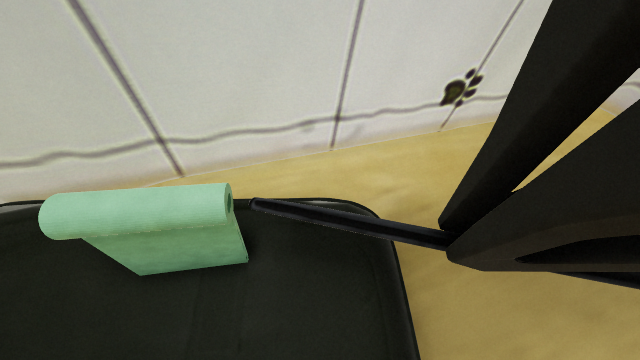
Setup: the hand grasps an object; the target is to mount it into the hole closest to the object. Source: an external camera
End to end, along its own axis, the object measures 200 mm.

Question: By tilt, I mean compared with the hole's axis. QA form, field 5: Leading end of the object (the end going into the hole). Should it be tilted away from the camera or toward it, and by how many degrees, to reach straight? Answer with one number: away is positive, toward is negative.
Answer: -9°
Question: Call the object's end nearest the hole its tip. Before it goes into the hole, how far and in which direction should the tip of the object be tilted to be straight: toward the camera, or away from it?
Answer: 9° toward the camera
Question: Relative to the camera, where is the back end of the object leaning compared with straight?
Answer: Toward the camera
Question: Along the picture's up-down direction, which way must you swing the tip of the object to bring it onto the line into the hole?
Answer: Downward
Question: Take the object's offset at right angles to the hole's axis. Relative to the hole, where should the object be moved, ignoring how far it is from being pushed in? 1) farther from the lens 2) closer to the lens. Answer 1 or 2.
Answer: 1
